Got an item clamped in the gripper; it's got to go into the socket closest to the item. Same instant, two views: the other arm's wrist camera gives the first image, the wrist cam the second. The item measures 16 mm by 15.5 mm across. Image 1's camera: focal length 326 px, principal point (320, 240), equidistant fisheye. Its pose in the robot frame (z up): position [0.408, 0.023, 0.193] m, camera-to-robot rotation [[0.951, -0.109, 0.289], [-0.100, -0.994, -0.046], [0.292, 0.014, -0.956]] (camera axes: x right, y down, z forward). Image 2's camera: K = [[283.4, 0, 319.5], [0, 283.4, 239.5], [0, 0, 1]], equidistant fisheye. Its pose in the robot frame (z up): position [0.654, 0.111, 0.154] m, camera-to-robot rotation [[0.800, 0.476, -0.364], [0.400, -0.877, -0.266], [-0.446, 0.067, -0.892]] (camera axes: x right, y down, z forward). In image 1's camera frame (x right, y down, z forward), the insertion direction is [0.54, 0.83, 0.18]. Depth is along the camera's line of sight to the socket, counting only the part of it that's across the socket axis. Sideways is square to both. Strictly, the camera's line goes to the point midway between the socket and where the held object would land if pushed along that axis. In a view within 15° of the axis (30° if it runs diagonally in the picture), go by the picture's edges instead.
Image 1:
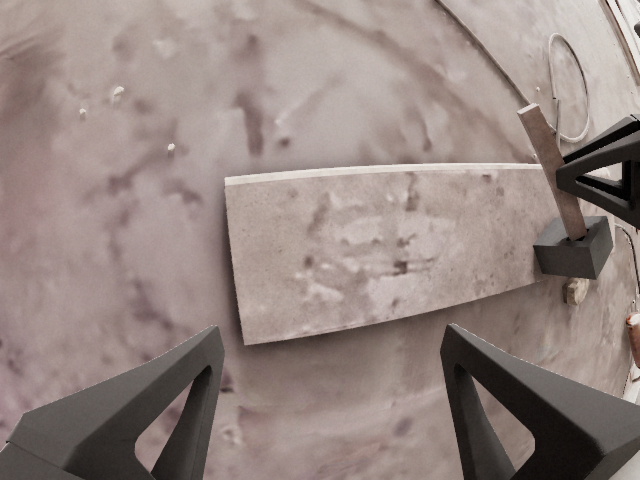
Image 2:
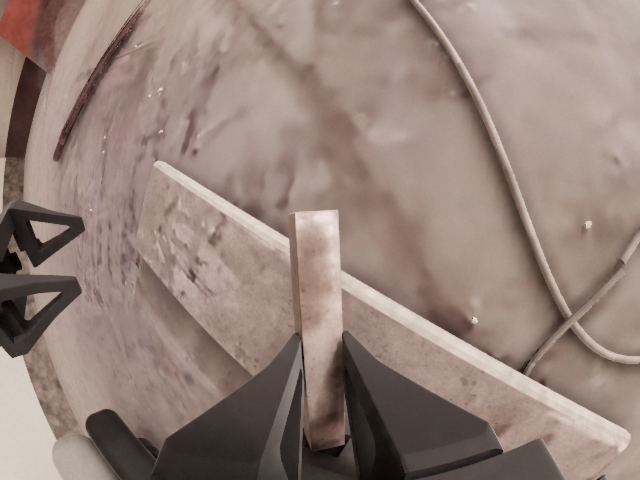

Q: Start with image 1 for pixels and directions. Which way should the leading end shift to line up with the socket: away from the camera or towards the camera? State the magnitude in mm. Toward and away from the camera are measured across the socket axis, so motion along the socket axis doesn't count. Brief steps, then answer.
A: Image 1: leading end at (577, 233), socket at (577, 234)
Image 2: leading end at (323, 438), socket at (328, 441)
Let g be the gap along the axis, d the offset away from image 1's camera, and s the offset to the right in image 1
s ≈ -0.4 mm
In image 1 it looks 0.6 mm out along the axis: 0.87 g + 0.49 d = 0.6
In image 2 it looks -2.1 mm across the axis (right is positive): 0.99 d + 0.12 s = -2.1
Solving: g = 1.9 mm, d = -2.1 mm
So: 2.1 mm away
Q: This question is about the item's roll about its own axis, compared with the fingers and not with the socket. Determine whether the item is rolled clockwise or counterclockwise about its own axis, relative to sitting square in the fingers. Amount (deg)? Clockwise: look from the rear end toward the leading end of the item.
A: 15° counterclockwise
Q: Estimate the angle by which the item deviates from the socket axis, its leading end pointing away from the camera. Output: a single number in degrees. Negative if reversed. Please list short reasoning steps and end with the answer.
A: If it were straight, the item would be seen about 61° from end-on
It's seen about 59° from end-on
Its rear end leans 61 - 59 = 2° towards the camera, so its leading end points away from the camera
So: 2
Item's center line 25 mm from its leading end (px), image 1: (568, 206)
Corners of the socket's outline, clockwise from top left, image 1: (573, 228), (589, 228), (582, 240), (565, 240)
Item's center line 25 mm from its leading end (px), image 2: (321, 399)
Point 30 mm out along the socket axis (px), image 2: (327, 394)
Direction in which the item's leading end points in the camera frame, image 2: [0.05, 1.00, 0.06]
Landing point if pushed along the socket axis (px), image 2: (324, 441)
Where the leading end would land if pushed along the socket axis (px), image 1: (577, 235)
